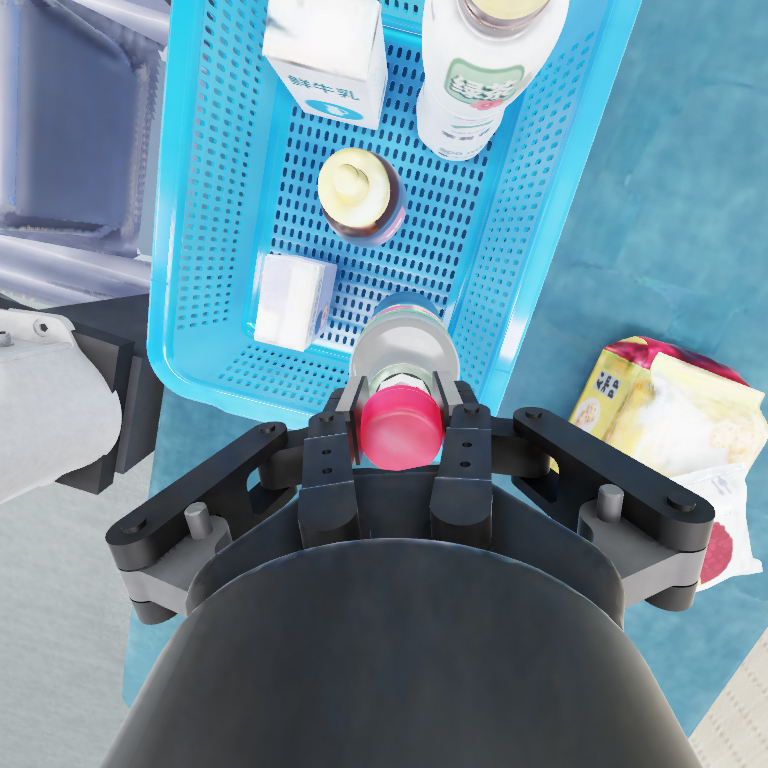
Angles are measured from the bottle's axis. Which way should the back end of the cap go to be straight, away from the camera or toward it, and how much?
Toward the camera, 10 degrees.
